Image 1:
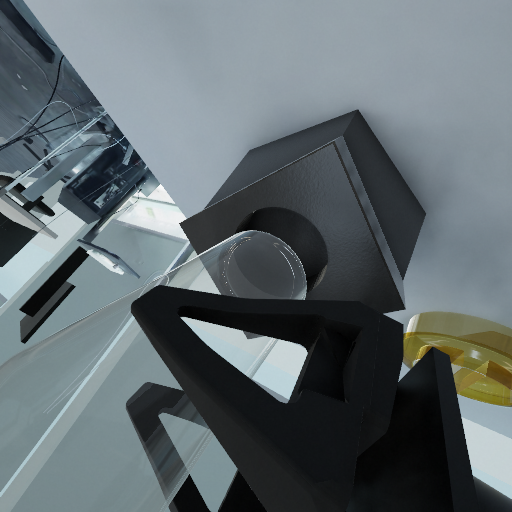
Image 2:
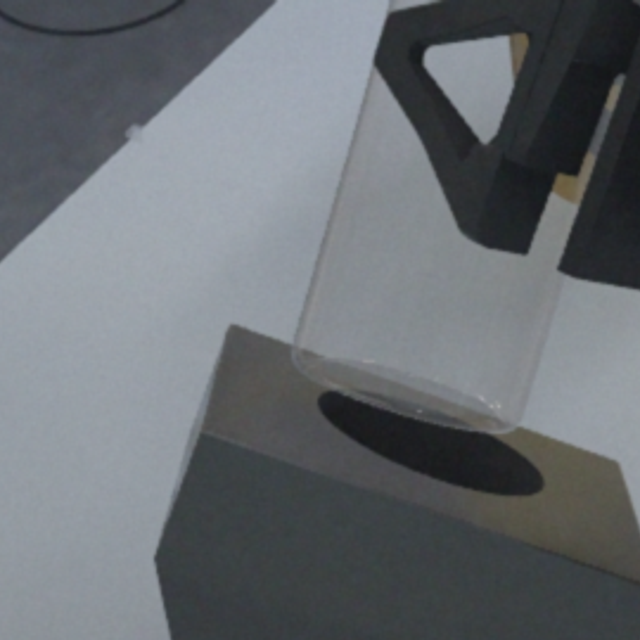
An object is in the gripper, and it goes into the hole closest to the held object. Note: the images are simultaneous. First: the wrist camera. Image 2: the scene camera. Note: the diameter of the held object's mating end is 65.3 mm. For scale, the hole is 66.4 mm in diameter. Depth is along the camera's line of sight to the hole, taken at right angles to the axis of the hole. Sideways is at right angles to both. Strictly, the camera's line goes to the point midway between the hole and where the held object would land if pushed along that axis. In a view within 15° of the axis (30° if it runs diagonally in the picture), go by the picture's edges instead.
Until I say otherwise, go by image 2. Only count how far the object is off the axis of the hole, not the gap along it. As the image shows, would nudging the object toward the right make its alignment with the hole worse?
No
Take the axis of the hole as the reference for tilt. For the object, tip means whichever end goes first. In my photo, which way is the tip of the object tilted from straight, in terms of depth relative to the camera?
Toward the camera
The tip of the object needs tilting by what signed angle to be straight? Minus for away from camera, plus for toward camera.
-5°
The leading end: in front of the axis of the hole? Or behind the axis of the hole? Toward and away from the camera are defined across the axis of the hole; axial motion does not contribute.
In front
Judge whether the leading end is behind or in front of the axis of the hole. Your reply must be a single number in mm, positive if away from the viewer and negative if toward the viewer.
-7.9
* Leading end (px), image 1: (261, 276)
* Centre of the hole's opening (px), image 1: (277, 255)
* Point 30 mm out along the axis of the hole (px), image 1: (261, 276)
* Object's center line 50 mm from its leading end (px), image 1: (218, 315)
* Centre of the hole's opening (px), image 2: (431, 441)
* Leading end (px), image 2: (404, 395)
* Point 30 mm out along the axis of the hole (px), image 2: (470, 341)
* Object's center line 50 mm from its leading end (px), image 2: (457, 217)
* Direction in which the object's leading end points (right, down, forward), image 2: [-0.29, 0.95, 0.15]
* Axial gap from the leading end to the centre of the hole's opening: 11.3 mm
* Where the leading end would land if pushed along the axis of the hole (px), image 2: (389, 433)
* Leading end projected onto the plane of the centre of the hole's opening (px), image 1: (266, 268)
